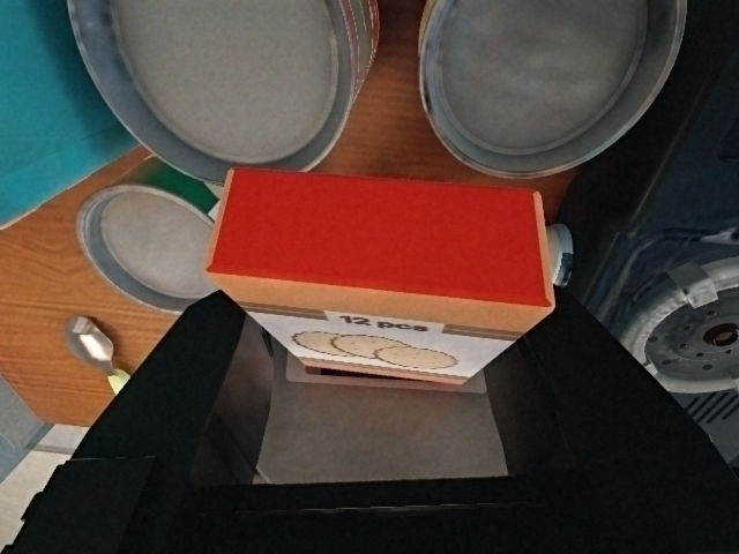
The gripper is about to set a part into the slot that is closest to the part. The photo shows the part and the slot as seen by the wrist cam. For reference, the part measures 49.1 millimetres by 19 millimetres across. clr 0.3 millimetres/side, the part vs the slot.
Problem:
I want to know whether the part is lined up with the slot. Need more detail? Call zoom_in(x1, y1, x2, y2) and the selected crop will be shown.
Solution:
zoom_in(210, 110, 550, 450)
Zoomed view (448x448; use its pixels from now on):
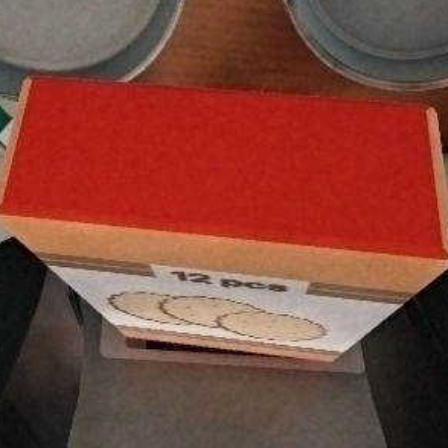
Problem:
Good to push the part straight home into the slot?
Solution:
No. Turn the part 4 deg counterclockwise, as seen from its back end. Then slide it straight in.
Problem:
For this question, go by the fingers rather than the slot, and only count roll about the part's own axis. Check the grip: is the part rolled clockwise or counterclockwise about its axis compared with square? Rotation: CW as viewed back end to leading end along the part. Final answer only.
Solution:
Clockwise
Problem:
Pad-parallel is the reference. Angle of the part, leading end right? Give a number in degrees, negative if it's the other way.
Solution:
0
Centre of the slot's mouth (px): (229, 311)
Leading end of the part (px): (228, 309)
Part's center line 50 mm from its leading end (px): (223, 229)
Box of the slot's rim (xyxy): [120, 267, 337, 360]
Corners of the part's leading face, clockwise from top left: (135, 260), (335, 281), (332, 363), (120, 337)
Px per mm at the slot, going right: 4.3
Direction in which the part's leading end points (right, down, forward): [0.05, 0.39, 0.92]
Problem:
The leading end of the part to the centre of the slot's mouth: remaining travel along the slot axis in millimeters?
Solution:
Hard to tell when looking along the axis: roughly 0 to 12 mm. A look from the side would settle it.
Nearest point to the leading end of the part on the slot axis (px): (229, 311)
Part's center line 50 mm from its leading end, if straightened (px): (221, 227)
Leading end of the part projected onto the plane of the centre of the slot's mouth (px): (228, 309)
